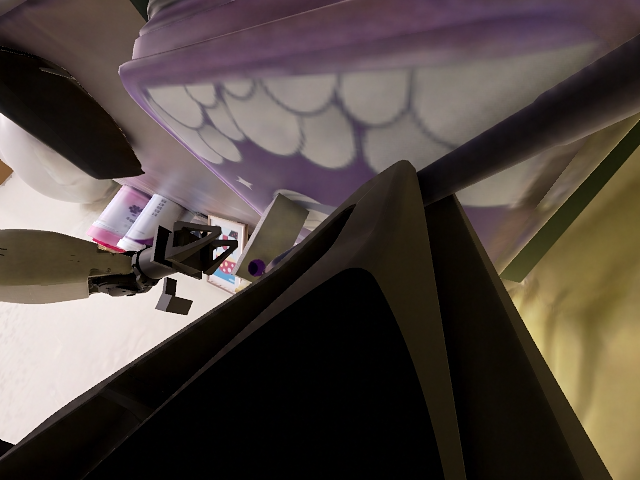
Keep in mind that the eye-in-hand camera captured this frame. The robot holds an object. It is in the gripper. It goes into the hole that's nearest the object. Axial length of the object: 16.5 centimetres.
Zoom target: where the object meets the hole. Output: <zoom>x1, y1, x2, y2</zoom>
<zoom>210, 220, 310, 320</zoom>
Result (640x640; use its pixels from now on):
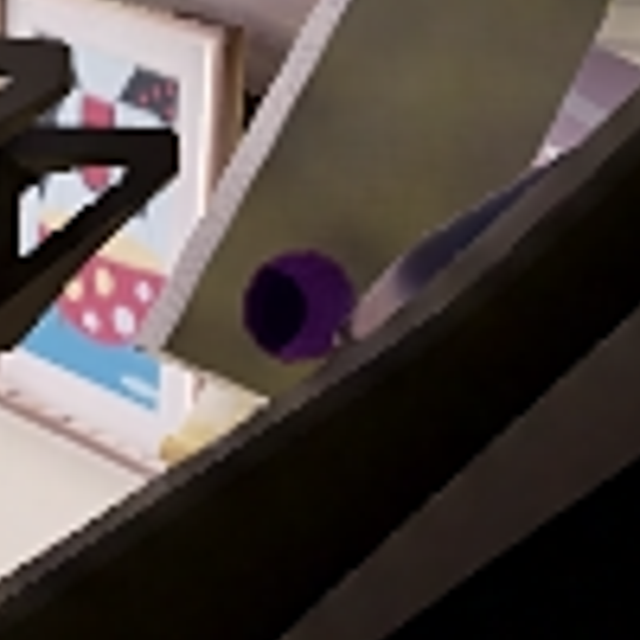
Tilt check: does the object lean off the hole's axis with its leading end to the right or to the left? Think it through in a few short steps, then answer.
Leading end at (337, 339)
10 mm back along its center line: (383, 314)
If it were straight, that would be at (361, 339)
The difference has a component of 22.4 px to the right
At about 13.19 px/mm, that's 22.4 / 13.19 = 1.7 mm
Its back end leans asin(1.7 / 10) = 10° that way, so its leading end points to the left
Answer: left
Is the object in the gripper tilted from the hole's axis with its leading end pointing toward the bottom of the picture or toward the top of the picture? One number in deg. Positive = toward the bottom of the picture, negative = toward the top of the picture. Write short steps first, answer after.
Leading end at (337, 339)
10 mm back along its center line: (383, 314)
If it were straight, that would be at (361, 339)
The difference has a component of 24.7 px toward the top of the picture
At about 13.25 px/mm, that's 24.7 / 13.25 = 1.9 mm
Its back end leans asin(1.9 / 10) = 11° that way, so its leading end points toward the bottom of the picture
Answer: 11
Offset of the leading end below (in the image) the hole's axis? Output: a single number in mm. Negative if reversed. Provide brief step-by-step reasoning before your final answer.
Leading end at (337, 339), hole at (300, 306)
Gap along the axis ≈ 1.9 mm
Pushed straight in, it lands at (333, 339)
Its miss has a component of 32.6 px toward the bottom of the picture
Scale that way ≈ 12.21 px/mm
Offset = 32.6 / 12.21 = 2.7 mm
Answer: 2.7
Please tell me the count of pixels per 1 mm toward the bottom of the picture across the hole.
12.2
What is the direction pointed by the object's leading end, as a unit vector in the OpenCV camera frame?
[-0.54, 0.29, 0.79]
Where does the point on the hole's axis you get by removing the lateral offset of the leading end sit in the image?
(303, 306)
